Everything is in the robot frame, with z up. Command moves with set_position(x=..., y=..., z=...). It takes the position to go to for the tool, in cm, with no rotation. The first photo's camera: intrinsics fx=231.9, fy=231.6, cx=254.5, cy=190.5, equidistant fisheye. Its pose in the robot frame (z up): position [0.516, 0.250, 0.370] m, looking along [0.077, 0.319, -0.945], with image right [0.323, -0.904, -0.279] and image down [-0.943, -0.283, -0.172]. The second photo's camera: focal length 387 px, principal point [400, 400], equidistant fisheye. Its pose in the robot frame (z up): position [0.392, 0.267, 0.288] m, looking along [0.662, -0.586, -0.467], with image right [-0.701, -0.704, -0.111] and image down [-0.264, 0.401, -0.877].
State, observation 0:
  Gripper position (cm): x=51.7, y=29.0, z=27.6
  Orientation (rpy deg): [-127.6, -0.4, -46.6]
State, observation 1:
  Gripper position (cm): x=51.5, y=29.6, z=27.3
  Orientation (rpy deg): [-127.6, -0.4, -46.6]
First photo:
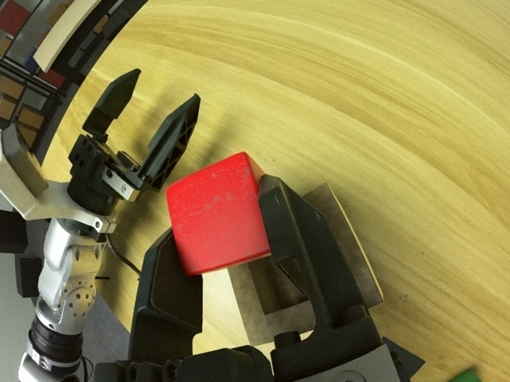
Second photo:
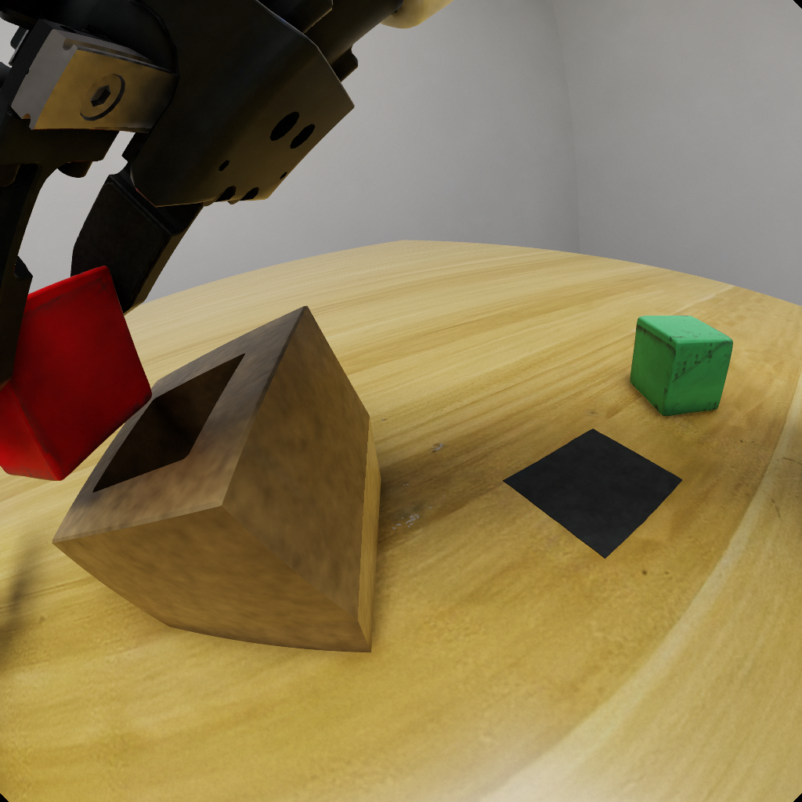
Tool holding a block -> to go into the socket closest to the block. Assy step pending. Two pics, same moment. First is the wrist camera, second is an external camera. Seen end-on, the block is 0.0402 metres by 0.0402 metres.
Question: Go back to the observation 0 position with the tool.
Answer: set_position(x=51.7, y=29.0, z=27.6)

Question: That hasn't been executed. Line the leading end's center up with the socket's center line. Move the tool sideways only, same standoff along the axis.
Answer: set_position(x=50.1, y=27.2, z=28.2)
